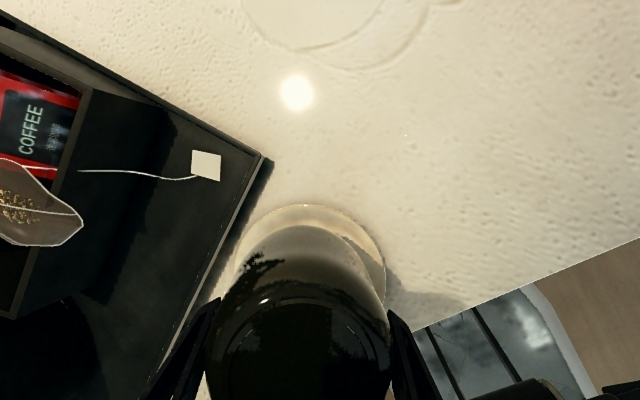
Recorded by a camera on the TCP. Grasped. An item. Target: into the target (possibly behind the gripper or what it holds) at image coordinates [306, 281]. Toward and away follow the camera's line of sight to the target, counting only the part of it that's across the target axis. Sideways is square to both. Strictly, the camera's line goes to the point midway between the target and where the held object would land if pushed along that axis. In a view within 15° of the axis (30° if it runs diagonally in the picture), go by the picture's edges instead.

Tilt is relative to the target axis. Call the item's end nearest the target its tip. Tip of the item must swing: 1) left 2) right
2

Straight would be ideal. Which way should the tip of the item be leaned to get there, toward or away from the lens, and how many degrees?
Toward the lens, 9°

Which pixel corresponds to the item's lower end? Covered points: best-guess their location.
(302, 287)

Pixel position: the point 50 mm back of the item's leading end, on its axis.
(301, 322)

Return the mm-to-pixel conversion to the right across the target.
1.3

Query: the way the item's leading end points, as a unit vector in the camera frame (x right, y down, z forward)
[-0.06, -0.03, 1.00]

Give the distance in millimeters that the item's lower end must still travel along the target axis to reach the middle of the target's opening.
14.3 mm

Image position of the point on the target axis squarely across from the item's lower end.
(303, 289)

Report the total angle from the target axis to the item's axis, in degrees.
12 degrees
